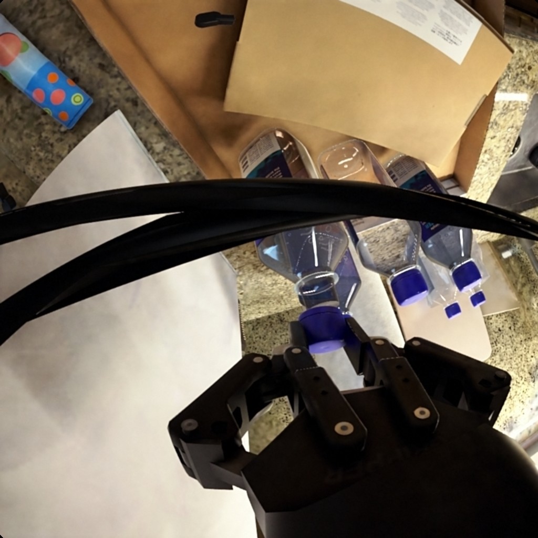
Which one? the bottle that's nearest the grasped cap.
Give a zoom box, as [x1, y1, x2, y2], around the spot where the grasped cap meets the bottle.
[280, 270, 380, 370]
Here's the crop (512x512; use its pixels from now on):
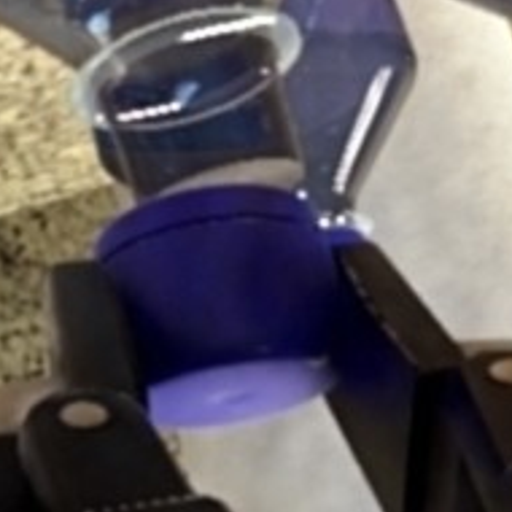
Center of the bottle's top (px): (222, 196)
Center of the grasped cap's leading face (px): (205, 233)
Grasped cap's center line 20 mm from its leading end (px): (227, 383)
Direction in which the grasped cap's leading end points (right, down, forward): [-0.05, -0.82, 0.57]
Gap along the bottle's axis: 6 mm
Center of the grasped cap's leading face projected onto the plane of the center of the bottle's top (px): (193, 190)
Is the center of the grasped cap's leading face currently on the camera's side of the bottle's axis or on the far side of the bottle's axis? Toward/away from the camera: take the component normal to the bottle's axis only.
Camera's side
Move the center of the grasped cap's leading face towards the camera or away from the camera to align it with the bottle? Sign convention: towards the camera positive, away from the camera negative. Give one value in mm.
-6
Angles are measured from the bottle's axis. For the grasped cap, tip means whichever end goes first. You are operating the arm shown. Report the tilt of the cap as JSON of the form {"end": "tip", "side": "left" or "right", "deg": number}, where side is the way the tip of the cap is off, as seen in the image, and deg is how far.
{"end": "tip", "side": "right", "deg": 6.2}
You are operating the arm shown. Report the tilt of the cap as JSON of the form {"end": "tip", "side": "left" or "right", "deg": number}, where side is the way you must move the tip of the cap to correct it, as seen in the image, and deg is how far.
{"end": "tip", "side": "left", "deg": 6.2}
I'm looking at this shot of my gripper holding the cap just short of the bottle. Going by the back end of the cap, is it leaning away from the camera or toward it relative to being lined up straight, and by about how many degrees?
Toward the camera, 7.1°
